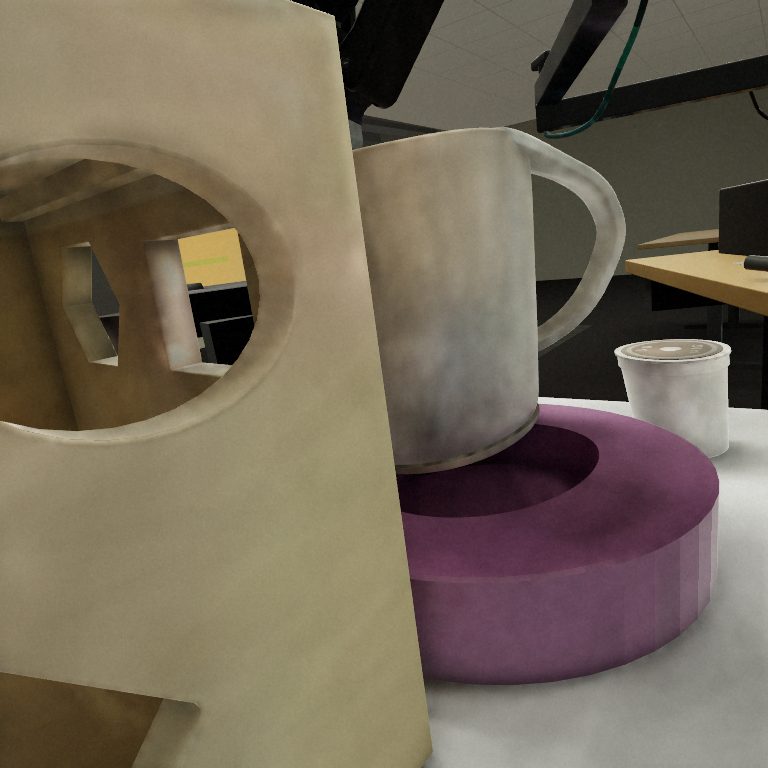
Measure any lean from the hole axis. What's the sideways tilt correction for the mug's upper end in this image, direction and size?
Right, 2°

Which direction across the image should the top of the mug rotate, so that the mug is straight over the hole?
Right

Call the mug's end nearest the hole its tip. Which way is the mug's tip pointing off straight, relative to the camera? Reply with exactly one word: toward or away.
away

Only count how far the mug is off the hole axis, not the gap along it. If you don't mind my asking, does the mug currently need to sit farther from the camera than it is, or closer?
closer

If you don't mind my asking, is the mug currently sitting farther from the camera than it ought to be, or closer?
farther

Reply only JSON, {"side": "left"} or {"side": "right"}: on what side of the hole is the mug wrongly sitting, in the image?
{"side": "left"}

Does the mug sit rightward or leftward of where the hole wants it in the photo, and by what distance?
Leftward, 13.3 mm
